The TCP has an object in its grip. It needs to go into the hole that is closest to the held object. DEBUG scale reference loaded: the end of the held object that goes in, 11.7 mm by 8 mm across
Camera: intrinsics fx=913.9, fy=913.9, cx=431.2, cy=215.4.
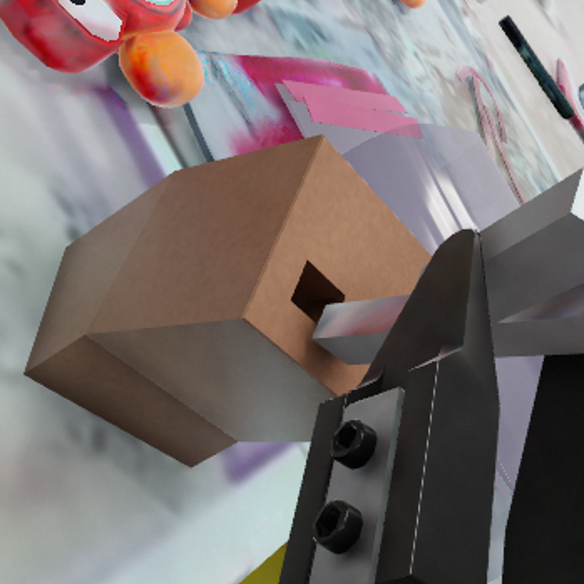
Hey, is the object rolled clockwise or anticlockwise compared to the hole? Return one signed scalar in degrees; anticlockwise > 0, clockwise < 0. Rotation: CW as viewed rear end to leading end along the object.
+1.1
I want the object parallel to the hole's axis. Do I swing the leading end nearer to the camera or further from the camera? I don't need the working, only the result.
Nearer
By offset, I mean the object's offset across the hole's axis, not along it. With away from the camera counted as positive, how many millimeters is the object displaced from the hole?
1 mm
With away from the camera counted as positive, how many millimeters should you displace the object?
-1 mm
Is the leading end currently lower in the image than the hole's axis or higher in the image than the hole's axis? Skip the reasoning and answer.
Lower
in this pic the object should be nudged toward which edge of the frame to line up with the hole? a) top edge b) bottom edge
a
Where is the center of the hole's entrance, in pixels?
[319, 298]
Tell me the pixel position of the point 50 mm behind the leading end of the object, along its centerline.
[530, 321]
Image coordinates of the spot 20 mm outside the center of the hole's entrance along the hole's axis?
[395, 289]
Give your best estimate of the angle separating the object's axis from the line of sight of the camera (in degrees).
41.3°
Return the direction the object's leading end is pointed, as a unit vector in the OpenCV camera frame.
[-0.73, 0.13, 0.67]
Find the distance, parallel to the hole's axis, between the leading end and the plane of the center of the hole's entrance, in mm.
3 mm
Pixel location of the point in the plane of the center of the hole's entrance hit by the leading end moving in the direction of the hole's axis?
[326, 335]
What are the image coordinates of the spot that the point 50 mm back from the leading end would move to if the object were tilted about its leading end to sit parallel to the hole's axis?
[550, 317]
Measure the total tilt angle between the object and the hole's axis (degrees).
7.6°
